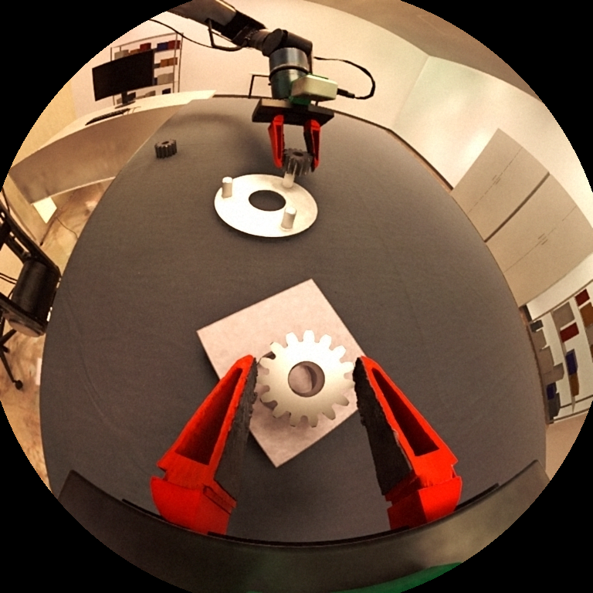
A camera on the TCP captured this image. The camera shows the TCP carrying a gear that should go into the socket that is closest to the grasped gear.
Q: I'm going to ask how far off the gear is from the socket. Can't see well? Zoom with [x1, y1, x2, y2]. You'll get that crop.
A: [250, 310, 410, 470]
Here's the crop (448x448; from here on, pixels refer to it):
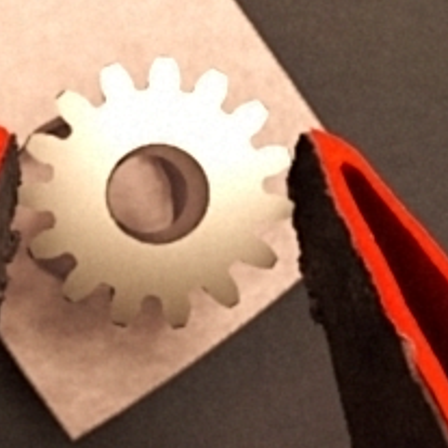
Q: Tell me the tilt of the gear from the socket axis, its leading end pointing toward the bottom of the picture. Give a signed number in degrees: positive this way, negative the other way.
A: -7
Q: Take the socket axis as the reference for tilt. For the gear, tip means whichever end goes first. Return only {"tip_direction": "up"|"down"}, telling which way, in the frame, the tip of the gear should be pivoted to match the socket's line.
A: {"tip_direction": "down"}
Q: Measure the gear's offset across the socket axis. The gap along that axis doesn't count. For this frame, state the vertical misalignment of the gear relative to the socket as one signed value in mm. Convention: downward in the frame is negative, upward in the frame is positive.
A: -3 mm
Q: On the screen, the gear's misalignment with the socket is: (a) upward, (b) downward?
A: (b) downward
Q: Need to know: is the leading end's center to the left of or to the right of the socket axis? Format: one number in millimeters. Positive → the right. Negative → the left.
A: 3
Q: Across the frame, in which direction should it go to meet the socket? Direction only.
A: left
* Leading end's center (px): [147, 193]
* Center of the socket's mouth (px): [100, 196]
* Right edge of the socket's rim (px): [191, 198]
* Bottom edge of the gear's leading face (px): [147, 302]
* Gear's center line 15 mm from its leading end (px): [153, 193]
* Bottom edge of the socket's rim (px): [100, 289]
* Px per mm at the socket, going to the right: 4.1
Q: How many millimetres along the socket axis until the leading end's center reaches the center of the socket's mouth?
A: Unclear when looking along the axis: probably 20 to 36 mm. A look from the side would help.
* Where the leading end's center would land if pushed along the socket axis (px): [112, 209]
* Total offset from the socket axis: 4 mm
